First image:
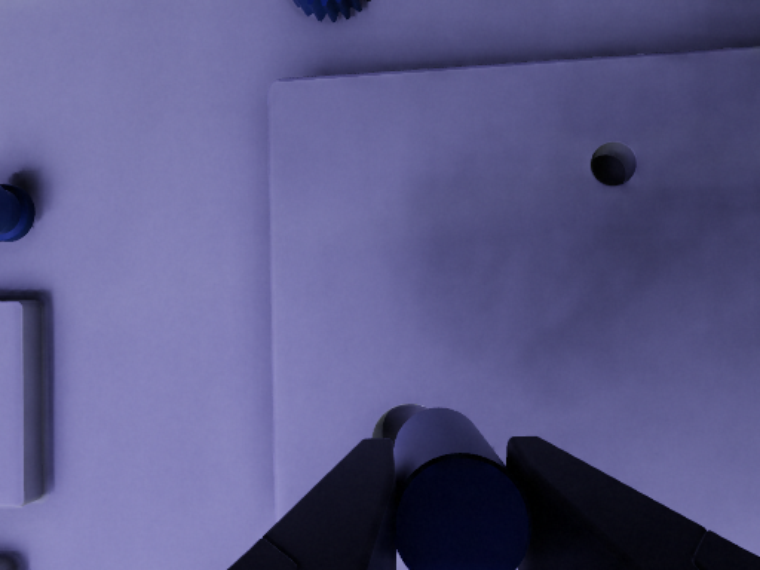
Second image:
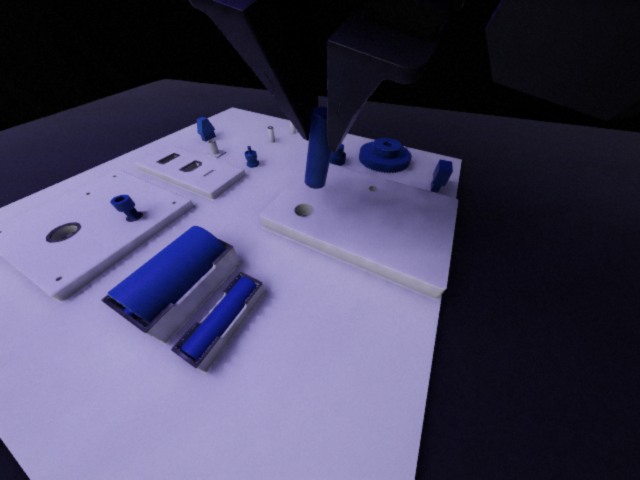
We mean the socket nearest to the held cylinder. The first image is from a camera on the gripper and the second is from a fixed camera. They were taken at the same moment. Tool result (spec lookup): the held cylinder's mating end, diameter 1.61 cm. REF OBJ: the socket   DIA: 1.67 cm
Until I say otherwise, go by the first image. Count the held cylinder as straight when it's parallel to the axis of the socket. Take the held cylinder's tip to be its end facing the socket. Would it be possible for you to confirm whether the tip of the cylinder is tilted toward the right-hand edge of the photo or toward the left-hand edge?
It is tilted toward the left-hand edge.
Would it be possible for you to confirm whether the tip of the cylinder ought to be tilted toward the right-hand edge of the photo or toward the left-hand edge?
It ought to be tilted toward the right-hand edge.
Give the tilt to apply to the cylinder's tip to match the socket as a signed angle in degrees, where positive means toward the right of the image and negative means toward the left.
+8°
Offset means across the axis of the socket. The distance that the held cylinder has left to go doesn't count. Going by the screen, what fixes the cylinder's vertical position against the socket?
Bring it lower
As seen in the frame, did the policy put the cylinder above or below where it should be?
Above
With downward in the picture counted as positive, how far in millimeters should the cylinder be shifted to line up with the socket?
+4 mm
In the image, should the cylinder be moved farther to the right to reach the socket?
No
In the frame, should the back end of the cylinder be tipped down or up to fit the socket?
down
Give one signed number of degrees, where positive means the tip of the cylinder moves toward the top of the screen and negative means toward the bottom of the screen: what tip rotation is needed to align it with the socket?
2
